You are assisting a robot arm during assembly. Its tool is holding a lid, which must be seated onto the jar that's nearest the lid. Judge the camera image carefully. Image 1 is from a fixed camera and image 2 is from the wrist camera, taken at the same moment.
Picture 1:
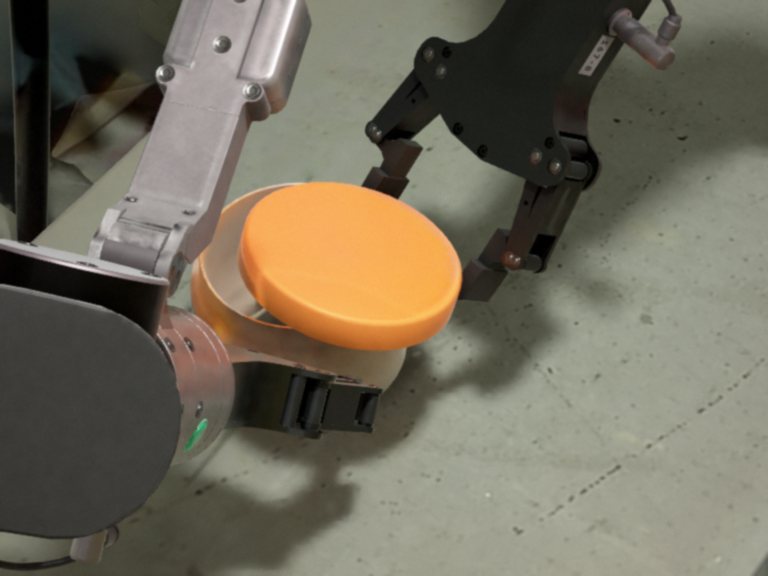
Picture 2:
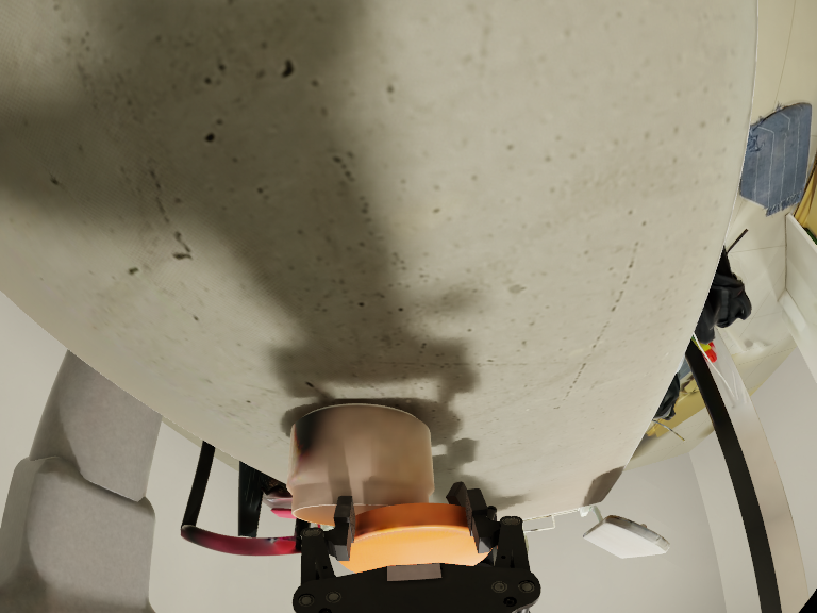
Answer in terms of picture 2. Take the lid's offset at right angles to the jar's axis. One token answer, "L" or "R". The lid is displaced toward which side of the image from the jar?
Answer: R
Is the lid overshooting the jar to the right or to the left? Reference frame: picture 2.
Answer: right
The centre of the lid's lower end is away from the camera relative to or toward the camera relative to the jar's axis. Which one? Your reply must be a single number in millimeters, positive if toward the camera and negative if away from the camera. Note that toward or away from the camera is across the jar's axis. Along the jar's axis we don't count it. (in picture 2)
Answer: 2.5
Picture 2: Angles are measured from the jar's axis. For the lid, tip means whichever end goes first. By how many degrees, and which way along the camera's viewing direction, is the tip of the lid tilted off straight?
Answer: 16° away from the camera
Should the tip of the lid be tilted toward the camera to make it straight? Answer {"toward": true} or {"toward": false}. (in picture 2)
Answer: {"toward": true}
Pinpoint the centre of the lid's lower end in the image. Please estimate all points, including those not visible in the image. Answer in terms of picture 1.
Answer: (346, 275)
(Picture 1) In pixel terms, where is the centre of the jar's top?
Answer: (299, 254)
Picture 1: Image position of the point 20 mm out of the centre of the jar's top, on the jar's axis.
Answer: (298, 221)
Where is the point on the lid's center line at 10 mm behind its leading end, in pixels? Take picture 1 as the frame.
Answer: (352, 256)
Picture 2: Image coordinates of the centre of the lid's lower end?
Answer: (413, 537)
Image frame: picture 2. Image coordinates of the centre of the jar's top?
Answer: (360, 517)
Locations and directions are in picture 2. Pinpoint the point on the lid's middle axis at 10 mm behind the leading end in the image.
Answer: (414, 552)
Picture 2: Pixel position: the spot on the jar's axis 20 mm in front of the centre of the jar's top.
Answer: (360, 549)
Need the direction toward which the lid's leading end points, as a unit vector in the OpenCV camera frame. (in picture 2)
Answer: [-0.06, -0.55, 0.83]
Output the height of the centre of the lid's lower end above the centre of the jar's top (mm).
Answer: 13.7 mm
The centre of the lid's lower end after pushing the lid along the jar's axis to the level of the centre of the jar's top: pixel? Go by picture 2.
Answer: (412, 516)
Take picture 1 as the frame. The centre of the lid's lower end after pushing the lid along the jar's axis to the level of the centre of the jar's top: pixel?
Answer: (346, 298)
